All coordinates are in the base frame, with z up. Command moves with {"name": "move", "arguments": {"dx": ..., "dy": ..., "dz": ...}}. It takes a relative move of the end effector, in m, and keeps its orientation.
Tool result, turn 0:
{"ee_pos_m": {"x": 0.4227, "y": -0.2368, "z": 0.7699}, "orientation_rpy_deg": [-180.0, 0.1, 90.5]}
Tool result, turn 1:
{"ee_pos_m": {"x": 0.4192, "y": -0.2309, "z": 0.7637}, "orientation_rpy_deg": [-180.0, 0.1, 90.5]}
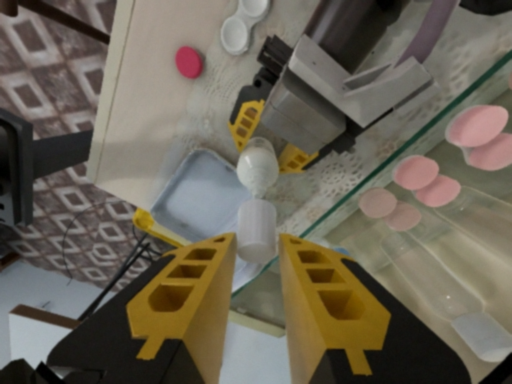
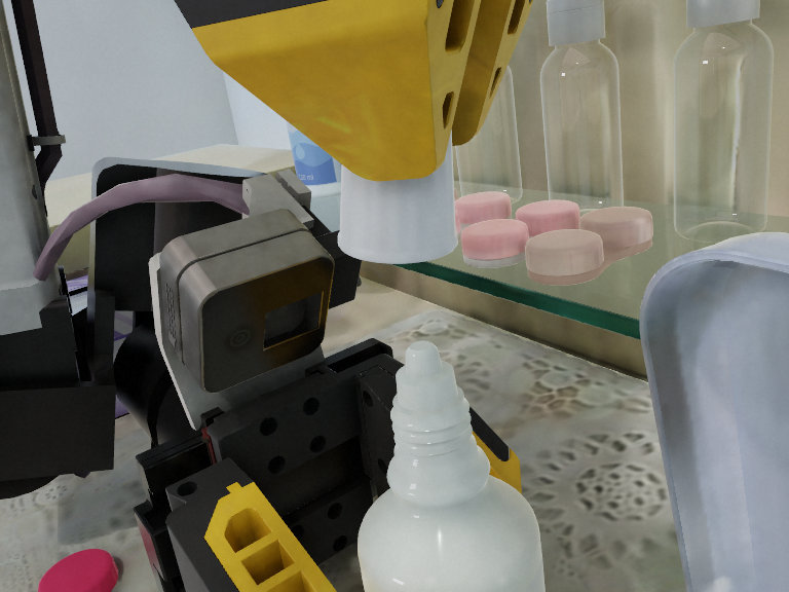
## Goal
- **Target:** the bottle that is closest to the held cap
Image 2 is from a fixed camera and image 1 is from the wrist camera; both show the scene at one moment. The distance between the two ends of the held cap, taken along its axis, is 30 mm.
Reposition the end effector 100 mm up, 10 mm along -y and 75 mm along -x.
{"name": "move", "arguments": {"dx": -0.0750, "dy": -0.0100, "dz": 0.1000}}
